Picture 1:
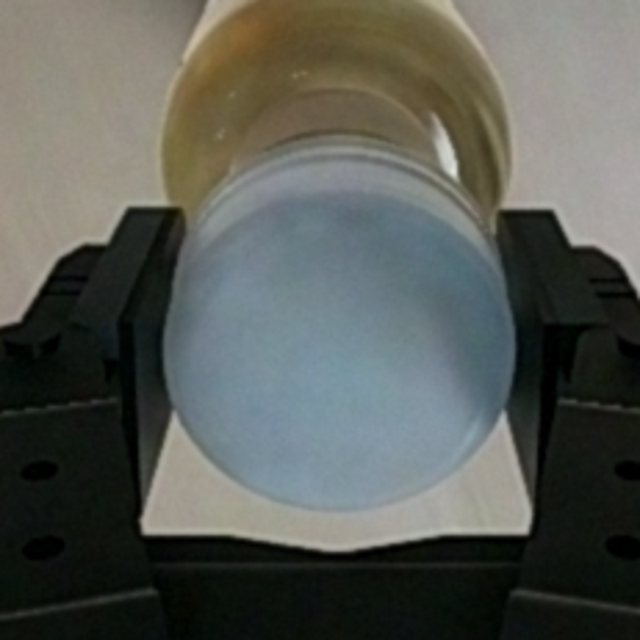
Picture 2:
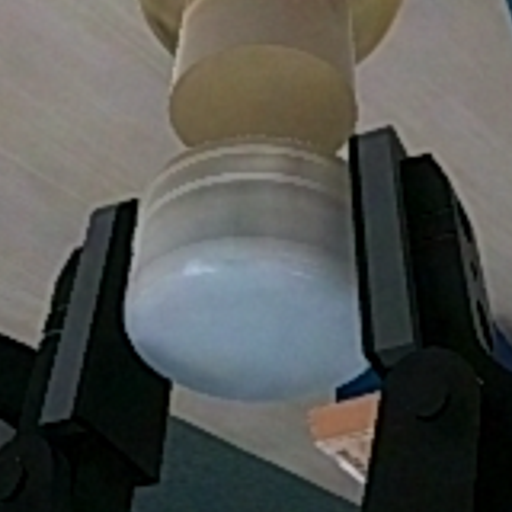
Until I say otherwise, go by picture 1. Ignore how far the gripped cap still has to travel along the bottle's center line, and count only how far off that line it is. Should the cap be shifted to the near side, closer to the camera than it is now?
No
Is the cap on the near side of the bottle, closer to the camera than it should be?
Yes
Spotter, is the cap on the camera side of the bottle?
Yes
